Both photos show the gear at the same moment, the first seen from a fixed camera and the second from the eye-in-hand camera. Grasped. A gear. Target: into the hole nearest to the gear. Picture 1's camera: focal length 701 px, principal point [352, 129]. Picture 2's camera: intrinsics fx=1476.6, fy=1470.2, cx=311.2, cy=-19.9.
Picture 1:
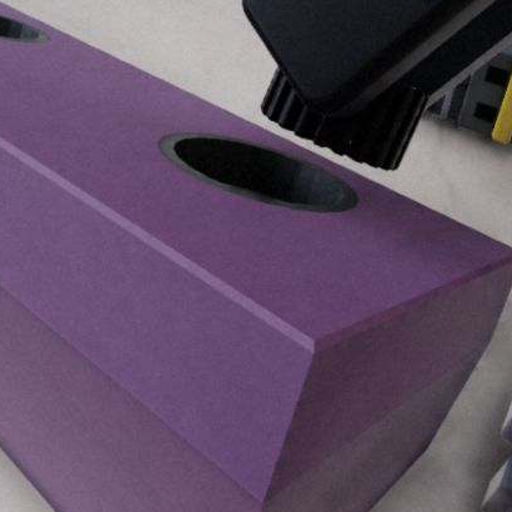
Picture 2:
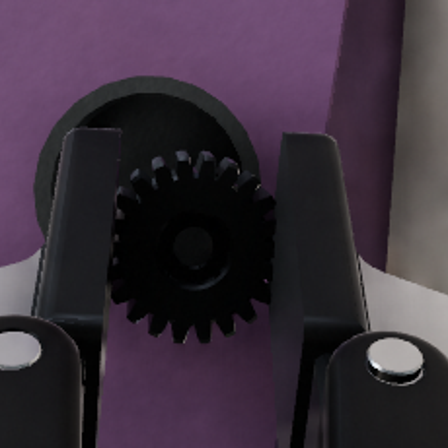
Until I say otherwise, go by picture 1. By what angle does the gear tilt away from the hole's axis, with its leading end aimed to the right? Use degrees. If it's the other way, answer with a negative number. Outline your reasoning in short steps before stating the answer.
Leading end at [328, 139]
10 mm back along its center line: [356, 76]
If it were straight, that would be at [350, 74]
The difference has a component of 7.0 px to the right
At about 7.01 px/mm, that's 7.0 / 7.01 = 1.0 mm
Its tail end leans asin(1.0 / 10) = 6° that way, so its leading end points to the left
Answer: -6
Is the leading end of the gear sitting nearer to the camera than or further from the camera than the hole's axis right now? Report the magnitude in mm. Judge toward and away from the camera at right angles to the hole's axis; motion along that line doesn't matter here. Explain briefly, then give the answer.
Leading end at [328, 139], hole at [260, 169]
Gap along the axis ≈ 6.4 mm
Pushed straight in, it lands at [315, 180]
Its miss has a component of 5.4 px further from the camera
Scale that way ≈ 1.8 px/mm
Offset = 5.4 / 1.8 = 3.0 mm
Answer: 3.0 mm further
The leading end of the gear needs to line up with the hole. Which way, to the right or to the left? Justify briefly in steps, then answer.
Leading end at [328, 139], hole at [260, 169]
Gap along the axis ≈ 6.4 mm
Pushed straight in, it lands at [315, 180]
Its miss has a component of 55.4 px to the right
Scale that way ≈ 6.98 px/mm
Offset = 55.4 / 6.98 = 7.9 mm
Answer: left
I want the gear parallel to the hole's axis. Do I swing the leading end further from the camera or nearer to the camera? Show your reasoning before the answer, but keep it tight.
If it were straight, the gear would be seen about 79° from end-on
It's seen about 83° from end-on
Its tail end leans 83 - 79 = 4° further from the camera, so its leading end points nearer to the camera
Answer: further
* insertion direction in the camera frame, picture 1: [-0.31, 0.93, 0.17]
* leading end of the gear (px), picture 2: [191, 238]
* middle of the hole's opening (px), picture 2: [147, 188]
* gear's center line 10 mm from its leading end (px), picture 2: [193, 248]
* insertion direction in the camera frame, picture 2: [-0.01, 0.13, 0.99]
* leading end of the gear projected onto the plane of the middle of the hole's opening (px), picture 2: [194, 236]
